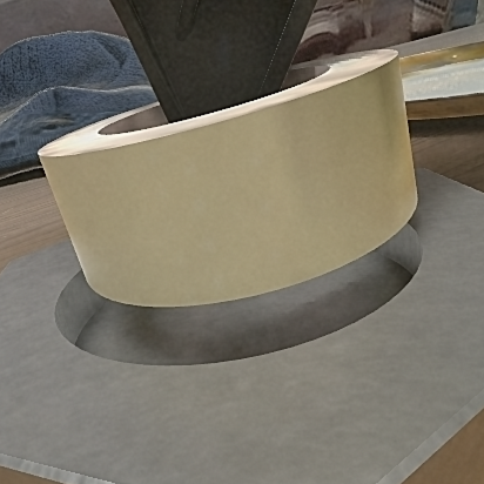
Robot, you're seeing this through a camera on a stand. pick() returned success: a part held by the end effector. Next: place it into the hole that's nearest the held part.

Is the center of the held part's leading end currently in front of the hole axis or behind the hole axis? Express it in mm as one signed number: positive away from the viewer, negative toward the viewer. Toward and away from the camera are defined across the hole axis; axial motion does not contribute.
9.8
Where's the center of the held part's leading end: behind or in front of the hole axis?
behind
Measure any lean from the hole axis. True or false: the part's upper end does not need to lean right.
false
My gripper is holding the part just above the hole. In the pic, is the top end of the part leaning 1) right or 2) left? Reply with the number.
2
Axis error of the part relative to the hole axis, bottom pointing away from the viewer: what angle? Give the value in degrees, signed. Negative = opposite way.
0.6
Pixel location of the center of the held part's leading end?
(242, 220)
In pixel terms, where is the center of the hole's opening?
(230, 258)
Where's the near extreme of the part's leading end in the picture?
(261, 293)
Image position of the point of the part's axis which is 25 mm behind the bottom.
(212, 105)
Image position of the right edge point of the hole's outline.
(407, 223)
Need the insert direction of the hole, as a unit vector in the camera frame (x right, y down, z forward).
[0.21, 0.92, 0.32]
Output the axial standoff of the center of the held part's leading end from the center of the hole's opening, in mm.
4.1 mm
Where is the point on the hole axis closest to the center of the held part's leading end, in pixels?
(226, 239)
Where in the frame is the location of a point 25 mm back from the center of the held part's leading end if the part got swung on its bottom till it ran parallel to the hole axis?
(219, 103)
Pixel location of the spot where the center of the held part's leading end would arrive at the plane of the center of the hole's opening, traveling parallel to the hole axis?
(246, 238)
